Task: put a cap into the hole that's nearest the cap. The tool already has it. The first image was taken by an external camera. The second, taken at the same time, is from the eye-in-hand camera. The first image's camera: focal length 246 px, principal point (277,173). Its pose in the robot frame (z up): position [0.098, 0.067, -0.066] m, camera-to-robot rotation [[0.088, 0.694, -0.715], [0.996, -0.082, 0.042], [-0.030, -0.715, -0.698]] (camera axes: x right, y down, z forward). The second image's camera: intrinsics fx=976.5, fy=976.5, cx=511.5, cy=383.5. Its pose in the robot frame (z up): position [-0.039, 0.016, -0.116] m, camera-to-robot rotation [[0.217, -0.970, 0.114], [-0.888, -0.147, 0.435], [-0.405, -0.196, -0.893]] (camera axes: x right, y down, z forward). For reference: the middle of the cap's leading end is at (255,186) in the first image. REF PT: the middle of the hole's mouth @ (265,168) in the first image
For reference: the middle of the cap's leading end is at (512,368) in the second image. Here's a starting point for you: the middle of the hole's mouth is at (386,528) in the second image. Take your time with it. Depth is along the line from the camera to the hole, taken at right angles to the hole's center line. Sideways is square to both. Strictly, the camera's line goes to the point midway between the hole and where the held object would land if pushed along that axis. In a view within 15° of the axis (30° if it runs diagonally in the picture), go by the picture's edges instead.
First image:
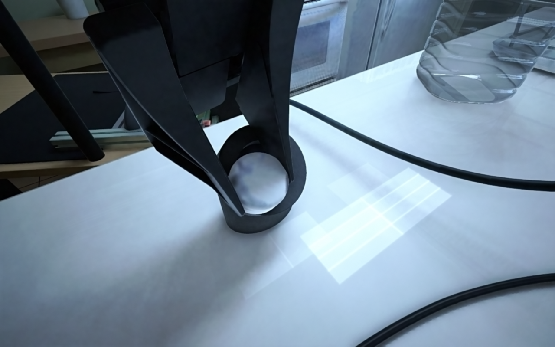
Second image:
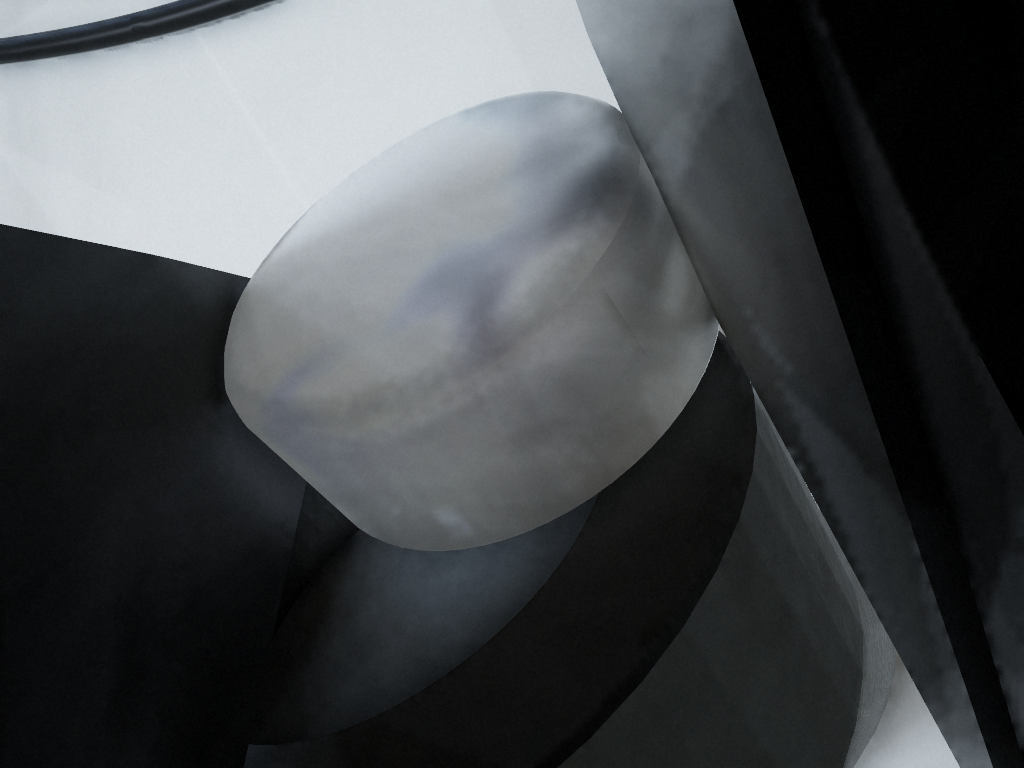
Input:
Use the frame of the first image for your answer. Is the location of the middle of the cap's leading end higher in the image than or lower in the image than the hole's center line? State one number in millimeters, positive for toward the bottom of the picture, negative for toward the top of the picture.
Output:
8.9
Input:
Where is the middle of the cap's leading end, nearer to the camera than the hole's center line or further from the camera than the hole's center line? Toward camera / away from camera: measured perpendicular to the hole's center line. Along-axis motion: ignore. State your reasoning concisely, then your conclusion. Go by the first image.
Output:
The first image: leading end at (255,186), hole at (265,168)
The second image: leading end at (512,368), hole at (386,528)
Let g be the gap along the axis, d the offset away from the first image's camera, and s the offset downward in the first image
s ≈ 8.9 mm
In the first image it looks -13.5 mm out along the axis: 0.39 g + 0.92 d - 0.06 s = -13.5
In the second image it looks 4.1 mm out along the axis: 0.87 g + 0.27 d + 0.41 s = 4.1
Solving: g = 5.6 mm, d = -16.5 mm
So: Nearer
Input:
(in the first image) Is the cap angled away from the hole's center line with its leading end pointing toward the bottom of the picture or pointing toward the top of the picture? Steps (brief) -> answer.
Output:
Leading end at (255,186)
10 mm back along its center line: (257,182)
If it were straight, that would be at (259,184)
The difference has a component of 2.5 px toward the top of the picture
At about 1.43 px/mm, that's 2.5 / 1.43 = 1.7 mm
Its back end leans asin(1.7 / 10) = 10° that way, so its leading end points toward the bottom of the picture
So: Down
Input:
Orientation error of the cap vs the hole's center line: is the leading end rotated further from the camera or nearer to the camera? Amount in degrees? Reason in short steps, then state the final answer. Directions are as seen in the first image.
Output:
Leading end at (255,186)
10 mm back along its center line: (257,182)
If it were straight, that would be at (259,184)
The difference has a component of 0.3 px nearer to the camera
At about 1.35 px/mm, that's 0.3 / 1.35 = 0.2 mm
Its back end leans asin(0.2 / 10) = 1° that way, so its leading end points further from the camera
So: 1° further
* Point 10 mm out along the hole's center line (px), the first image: (269,165)
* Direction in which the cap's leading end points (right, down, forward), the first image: [-0.27, 0.32, 0.91]
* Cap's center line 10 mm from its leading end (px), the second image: (458,295)
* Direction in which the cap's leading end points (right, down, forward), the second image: [0.48, 0.64, 0.60]
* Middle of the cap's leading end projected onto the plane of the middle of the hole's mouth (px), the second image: (540,411)
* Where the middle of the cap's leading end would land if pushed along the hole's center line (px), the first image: (252,187)
